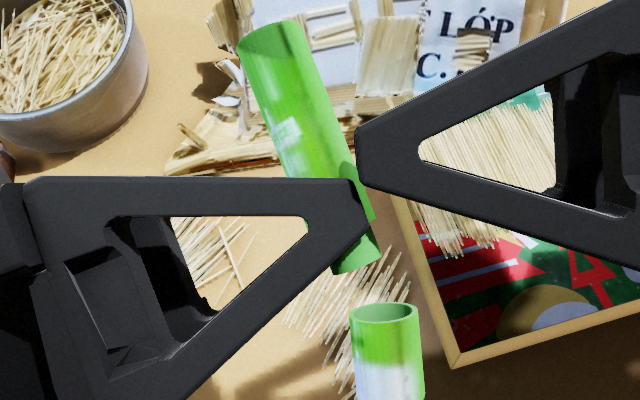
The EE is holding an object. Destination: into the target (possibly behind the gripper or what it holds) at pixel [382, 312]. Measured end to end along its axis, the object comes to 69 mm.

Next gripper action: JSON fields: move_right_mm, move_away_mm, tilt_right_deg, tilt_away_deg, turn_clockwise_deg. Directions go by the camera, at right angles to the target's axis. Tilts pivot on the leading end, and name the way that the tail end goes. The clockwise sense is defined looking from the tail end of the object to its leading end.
{"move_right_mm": 5.6, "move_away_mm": -3.5, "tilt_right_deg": 16, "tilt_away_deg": -5, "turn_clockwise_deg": 0}
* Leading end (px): (357, 264)
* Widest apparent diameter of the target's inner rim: 58 px
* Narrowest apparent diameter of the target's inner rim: 18 px
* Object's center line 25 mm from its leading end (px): (324, 181)
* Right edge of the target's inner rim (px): (412, 309)
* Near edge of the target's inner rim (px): (384, 321)
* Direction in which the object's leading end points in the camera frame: [0.37, 0.93, 0.01]
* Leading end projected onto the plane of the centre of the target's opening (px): (362, 310)
